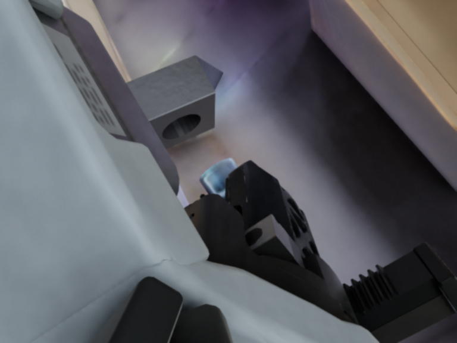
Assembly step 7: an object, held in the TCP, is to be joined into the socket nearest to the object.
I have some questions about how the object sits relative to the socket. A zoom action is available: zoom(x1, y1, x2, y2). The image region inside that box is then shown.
zoom(120, 90, 250, 220)
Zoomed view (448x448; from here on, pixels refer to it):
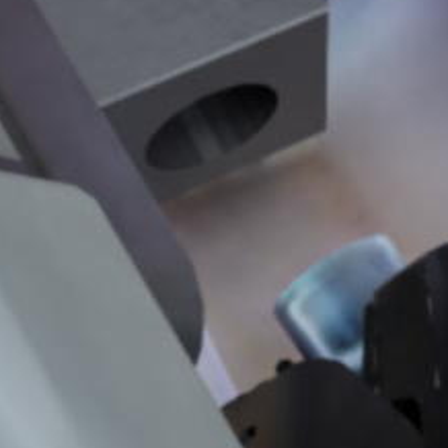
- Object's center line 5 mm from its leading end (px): [353, 308]
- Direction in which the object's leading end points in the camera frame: [-0.56, -0.78, 0.28]
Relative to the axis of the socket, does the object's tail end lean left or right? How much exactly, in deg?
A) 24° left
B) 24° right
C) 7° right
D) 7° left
C
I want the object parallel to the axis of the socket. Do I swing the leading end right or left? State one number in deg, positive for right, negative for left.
+7
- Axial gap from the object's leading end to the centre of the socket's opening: 25.7 mm
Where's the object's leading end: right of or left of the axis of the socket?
Right
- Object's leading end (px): [331, 276]
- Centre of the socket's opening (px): [212, 128]
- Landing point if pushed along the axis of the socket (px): [244, 111]
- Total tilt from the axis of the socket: 7°
